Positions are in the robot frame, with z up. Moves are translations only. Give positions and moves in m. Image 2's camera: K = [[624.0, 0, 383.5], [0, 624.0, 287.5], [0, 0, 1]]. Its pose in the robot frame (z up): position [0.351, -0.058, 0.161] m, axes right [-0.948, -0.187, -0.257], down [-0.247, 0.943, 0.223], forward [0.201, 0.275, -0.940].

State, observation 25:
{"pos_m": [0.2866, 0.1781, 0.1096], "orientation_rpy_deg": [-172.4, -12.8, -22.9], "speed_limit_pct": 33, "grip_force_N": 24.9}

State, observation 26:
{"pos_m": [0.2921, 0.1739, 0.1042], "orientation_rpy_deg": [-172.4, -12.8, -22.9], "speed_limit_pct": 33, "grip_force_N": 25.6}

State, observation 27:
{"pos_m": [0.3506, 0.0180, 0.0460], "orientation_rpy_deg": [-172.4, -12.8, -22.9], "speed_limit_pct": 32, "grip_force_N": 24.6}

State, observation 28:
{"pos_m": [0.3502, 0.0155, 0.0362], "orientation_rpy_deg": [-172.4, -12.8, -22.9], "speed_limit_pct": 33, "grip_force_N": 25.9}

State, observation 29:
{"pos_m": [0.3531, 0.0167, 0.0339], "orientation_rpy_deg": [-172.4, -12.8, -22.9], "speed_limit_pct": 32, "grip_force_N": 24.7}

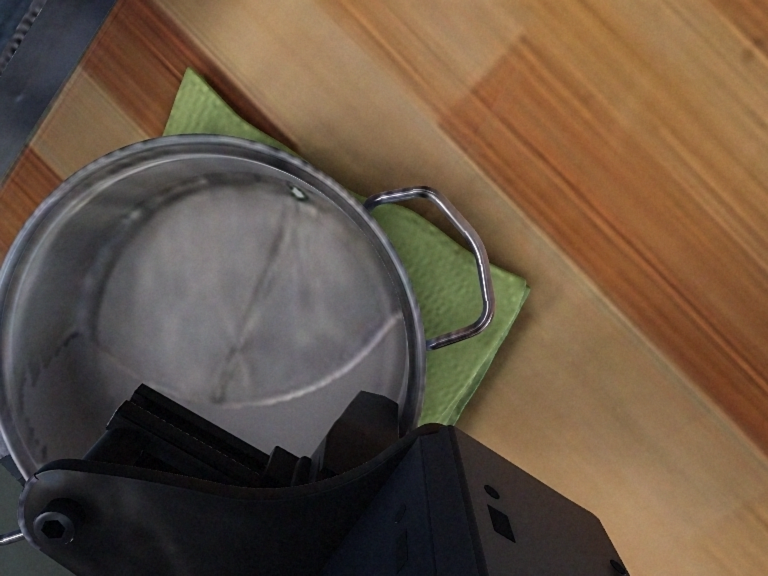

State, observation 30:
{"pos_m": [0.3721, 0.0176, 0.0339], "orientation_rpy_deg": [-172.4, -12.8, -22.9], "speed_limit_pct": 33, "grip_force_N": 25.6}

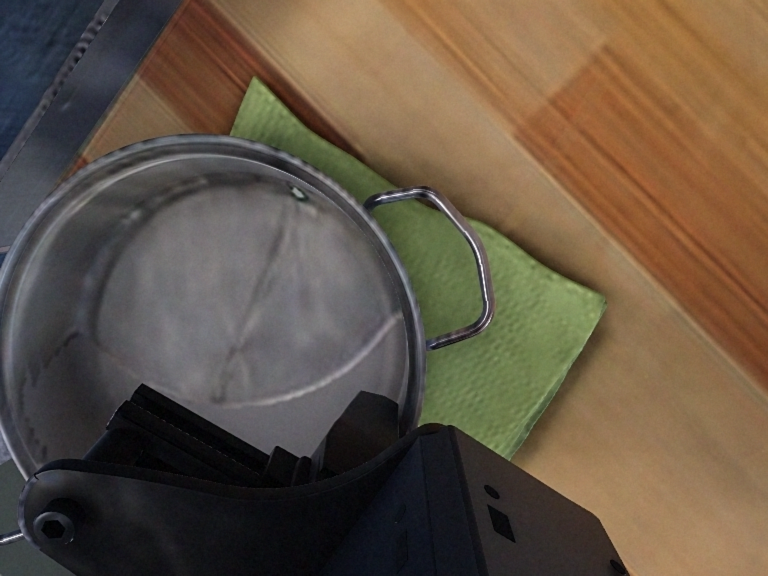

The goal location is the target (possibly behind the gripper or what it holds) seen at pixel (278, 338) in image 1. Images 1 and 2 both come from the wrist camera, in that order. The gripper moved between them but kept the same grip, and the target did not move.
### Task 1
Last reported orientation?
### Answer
[-172.4, -12.8, -22.9]
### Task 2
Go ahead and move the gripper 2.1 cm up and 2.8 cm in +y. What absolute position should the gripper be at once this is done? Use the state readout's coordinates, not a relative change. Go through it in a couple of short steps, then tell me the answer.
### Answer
Now at [0.3721, 0.0176, 0.0339]
Move by [0.0000, 0.0280, 0.0210]
x: 0.3721 + 0.0000 = 0.3721
y: 0.0176 + 0.0280 = 0.0456
z: 0.0339 + 0.0210 = 0.0549
So: [0.3721, 0.0456, 0.0549]
